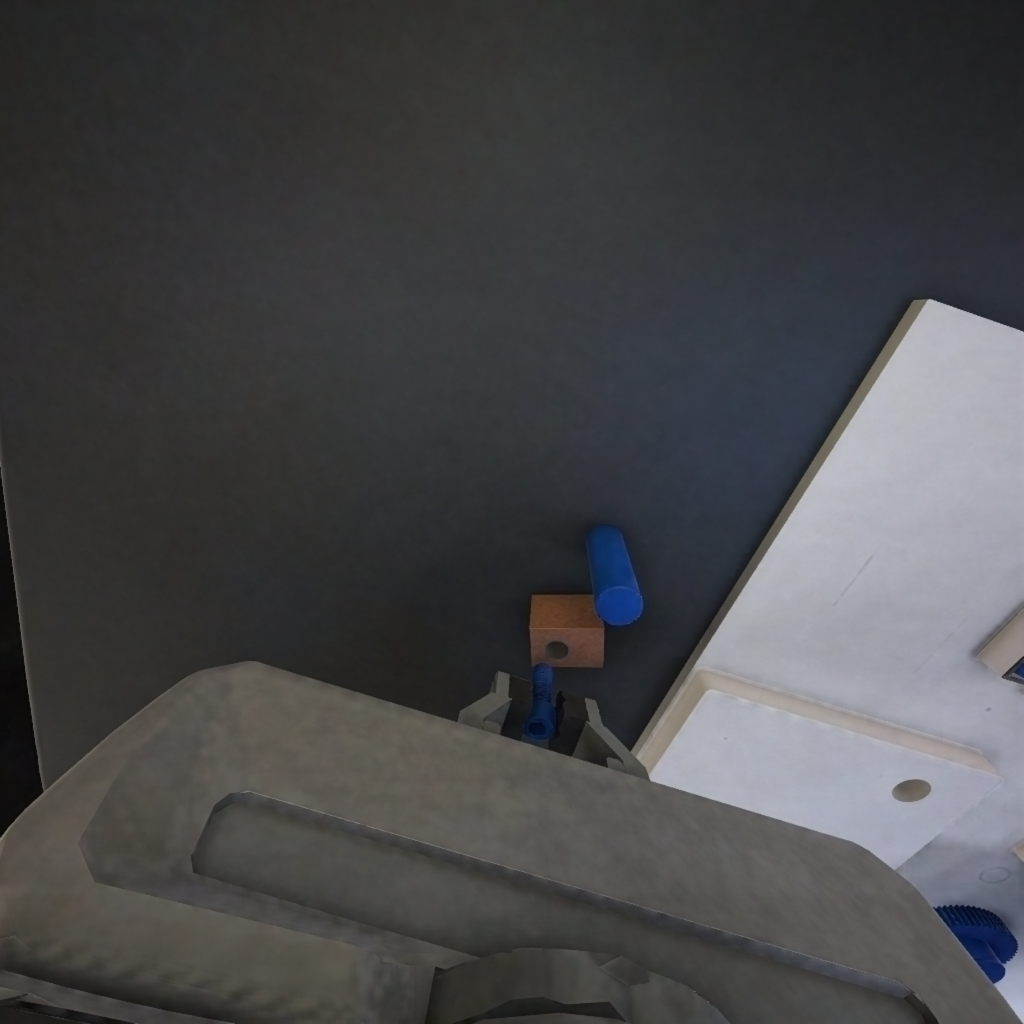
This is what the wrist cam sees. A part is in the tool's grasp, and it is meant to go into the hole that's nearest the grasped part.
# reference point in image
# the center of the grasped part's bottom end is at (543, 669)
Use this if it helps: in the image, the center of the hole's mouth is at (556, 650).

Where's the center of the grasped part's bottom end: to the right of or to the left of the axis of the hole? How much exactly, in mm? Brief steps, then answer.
Leading end at (543, 669), hole at (556, 650)
Gap along the axis ≈ 6.8 mm
Pushed straight in, it lands at (543, 658)
Its miss has a component of 13.2 px to the left
Scale that way ≈ 2.29 px/mm
Offset = 13.2 / 2.29 = 5.8 mm
Final answer: left, 5.8 mm
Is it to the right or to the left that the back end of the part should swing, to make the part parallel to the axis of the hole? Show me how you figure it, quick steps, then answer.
Leading end at (543, 669)
20 mm back along its center line: (540, 710)
If it were straight, that would be at (542, 707)
The difference has a component of 1.5 px to the left
At about 2.59 px/mm, that's 1.5 / 2.59 = 0.6 mm
Its back end leans asin(0.6 / 20) = 2° that way, so its leading end points to the right
Final answer: right
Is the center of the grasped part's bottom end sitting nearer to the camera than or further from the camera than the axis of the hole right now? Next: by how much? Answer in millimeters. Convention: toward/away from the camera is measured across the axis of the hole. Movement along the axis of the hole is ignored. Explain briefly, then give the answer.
Leading end at (543, 669), hole at (556, 650)
Gap along the axis ≈ 6.8 mm
Pushed straight in, it lands at (543, 658)
Its miss has a component of 8.9 px further from the camera
Scale that way ≈ 1.78 px/mm
Offset = 8.9 / 1.78 = 5.0 mm
Final answer: further, 5.0 mm
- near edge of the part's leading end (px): (543, 662)
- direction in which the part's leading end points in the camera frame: [0.11, -0.46, 0.88]
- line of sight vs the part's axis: 48°
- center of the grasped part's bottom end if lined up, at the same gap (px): (556, 661)
